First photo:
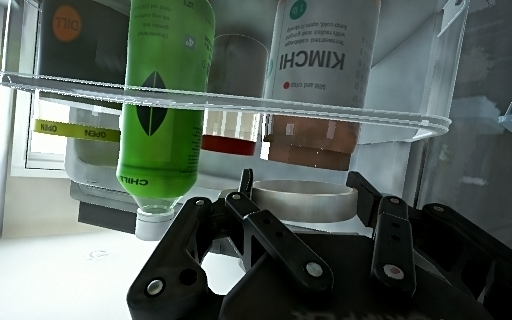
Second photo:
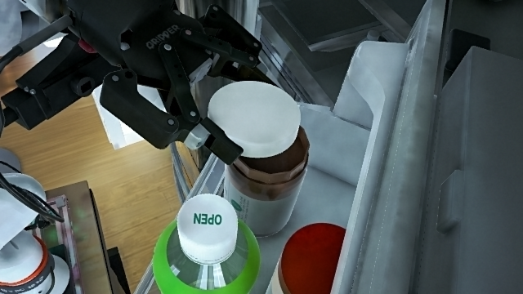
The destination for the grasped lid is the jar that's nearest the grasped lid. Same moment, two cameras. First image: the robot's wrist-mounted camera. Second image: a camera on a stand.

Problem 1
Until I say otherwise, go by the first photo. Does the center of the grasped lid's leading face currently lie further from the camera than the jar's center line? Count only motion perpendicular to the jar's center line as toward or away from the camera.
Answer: no

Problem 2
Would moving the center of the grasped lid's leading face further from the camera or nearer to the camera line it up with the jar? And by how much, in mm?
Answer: 17.2 mm further

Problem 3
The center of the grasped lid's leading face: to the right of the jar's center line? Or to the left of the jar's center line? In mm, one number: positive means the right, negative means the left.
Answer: 1.0
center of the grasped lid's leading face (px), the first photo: (300, 185)
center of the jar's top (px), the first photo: (302, 163)
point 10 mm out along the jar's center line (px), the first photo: (300, 176)
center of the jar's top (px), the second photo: (270, 141)
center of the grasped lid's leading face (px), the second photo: (253, 123)
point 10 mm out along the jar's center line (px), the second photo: (271, 134)
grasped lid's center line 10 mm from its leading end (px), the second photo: (254, 114)
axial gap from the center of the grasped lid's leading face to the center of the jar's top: 14.9 mm
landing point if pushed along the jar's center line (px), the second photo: (251, 134)
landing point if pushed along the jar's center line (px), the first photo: (303, 165)

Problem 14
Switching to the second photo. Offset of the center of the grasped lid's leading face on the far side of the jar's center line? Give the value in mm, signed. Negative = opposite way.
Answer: 3.9

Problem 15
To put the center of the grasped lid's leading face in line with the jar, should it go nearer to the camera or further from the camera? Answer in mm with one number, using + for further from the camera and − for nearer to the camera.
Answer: -3.9
